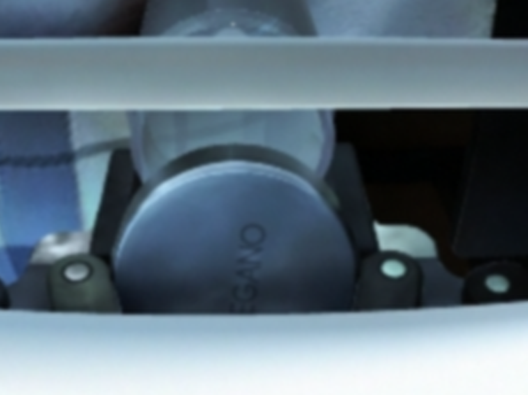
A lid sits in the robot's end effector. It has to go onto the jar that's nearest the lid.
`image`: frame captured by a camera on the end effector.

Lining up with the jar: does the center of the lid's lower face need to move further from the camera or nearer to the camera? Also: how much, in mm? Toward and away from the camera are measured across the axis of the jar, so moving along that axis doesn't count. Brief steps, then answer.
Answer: Leading end at (234, 252), jar at (232, 144)
Gap along the axis ≈ 8.0 mm
Pushed straight on, it lands at (233, 227)
Its miss has a component of 82.6 px further from the camera
Scale that way ≈ 4.24 px/mm
Offset = 82.6 / 4.24 = 19.5 mm
Answer: 19.5 mm nearer
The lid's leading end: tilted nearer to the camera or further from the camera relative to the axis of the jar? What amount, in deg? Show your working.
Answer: Leading end at (234, 252)
10 mm back along its center line: (235, 275)
If it were straight, that would be at (235, 287)
The difference has a component of 10.8 px nearer to the camera
At about 4.08 px/mm, that's 10.8 / 4.08 = 2.6 mm
Its tail end leans asin(2.6 / 10) = 15° that way, so its leading end points further from the camera
Answer: 15° further
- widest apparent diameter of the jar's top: 206 px
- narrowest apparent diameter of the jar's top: 175 px
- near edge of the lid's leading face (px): (229, 141)
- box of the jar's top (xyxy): [130, 50, 335, 226]
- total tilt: 15°
